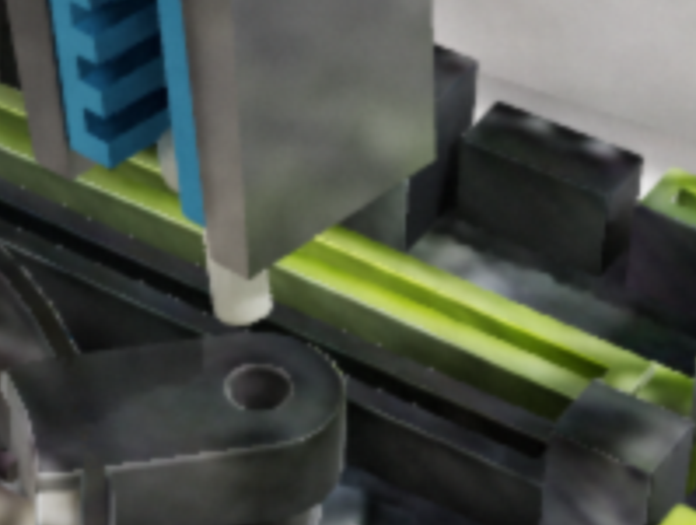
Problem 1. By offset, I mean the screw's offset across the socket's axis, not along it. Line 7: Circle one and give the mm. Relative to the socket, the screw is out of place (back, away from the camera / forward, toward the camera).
Back, away from the camera, 1.1 mm
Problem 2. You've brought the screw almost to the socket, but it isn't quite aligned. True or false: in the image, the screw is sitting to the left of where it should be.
True
